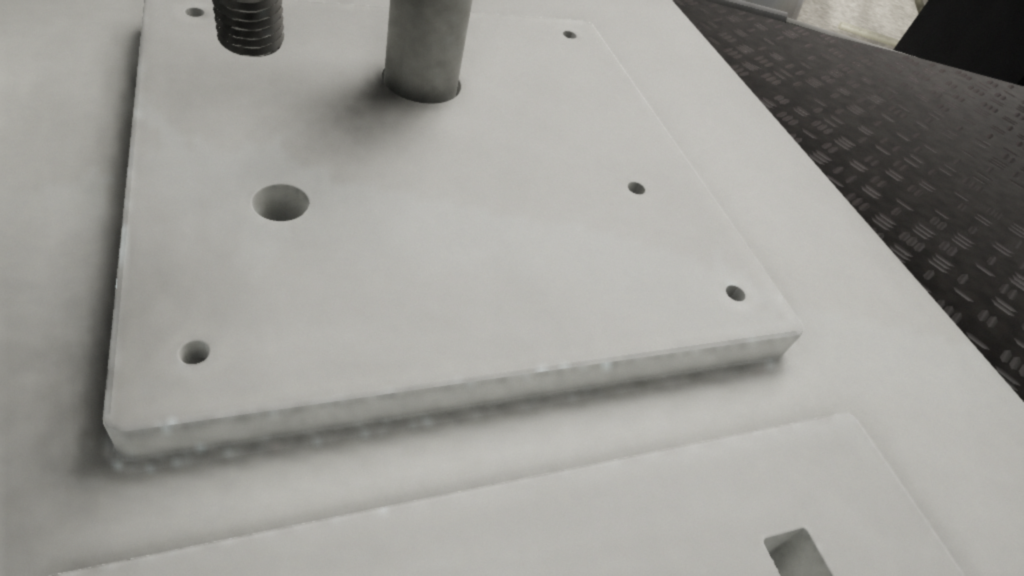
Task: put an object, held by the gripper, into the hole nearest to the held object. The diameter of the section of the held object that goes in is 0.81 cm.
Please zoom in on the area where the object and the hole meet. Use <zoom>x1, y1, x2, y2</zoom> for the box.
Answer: <zoom>80, 0, 480, 400</zoom>
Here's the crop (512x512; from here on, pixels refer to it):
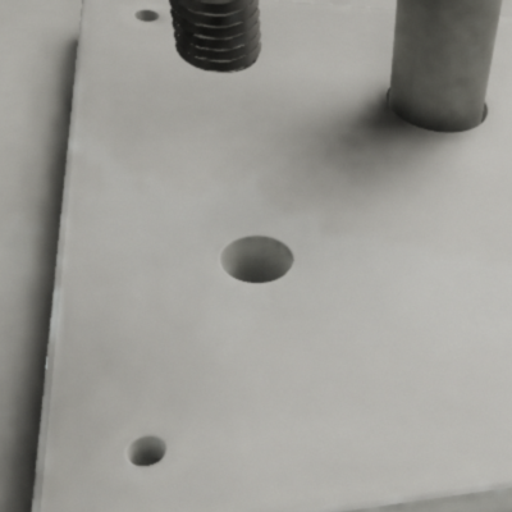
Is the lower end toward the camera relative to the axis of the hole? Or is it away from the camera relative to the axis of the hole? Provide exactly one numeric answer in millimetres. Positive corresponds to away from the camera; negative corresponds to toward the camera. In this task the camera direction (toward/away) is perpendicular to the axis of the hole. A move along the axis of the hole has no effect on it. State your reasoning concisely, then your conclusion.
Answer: Lower end at [219, 50], hole at [257, 258]
Gap along the axis ≈ 29.8 mm
Pushed straight in, it lands at [238, 263]
Its miss has a component of 4.6 px toward the camera
Scale that way ≈ 5.23 px/mm
Offset = 4.6 / 5.23 = 0.9 mm
Answer: -0.9
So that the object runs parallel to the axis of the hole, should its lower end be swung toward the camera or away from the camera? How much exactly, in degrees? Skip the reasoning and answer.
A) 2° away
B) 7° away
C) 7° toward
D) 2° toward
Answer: C
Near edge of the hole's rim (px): [259, 282]
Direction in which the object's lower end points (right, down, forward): [-0.24, 0.54, 0.80]
